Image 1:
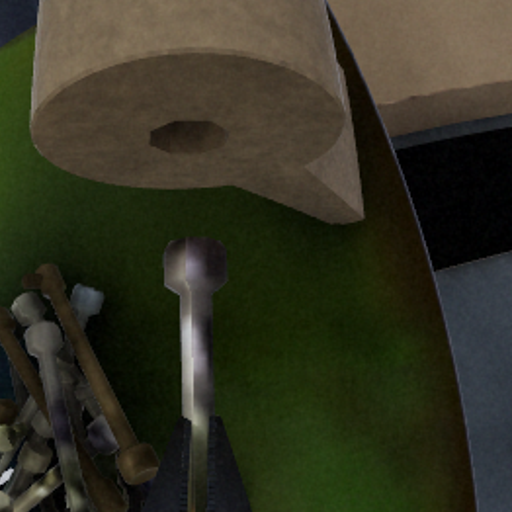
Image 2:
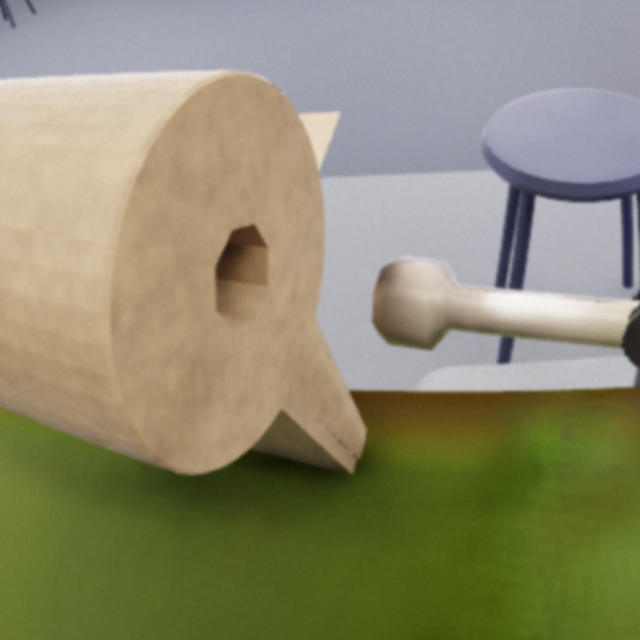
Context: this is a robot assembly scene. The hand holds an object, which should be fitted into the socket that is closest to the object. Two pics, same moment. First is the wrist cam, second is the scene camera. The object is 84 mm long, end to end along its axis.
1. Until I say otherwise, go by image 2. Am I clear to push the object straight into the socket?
Yes. It's lined up and straight, so guide it straight in.
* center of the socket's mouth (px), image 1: [188, 138]
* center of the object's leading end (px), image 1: [194, 243]
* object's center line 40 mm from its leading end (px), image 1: [199, 476]
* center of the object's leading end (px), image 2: [384, 298]
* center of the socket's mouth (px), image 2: [243, 277]
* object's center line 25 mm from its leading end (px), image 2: [587, 320]
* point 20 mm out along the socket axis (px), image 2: [383, 296]
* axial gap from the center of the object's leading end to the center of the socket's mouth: 20.2 mm
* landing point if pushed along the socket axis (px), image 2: [243, 279]
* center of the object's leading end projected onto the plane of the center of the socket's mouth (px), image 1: [189, 138]
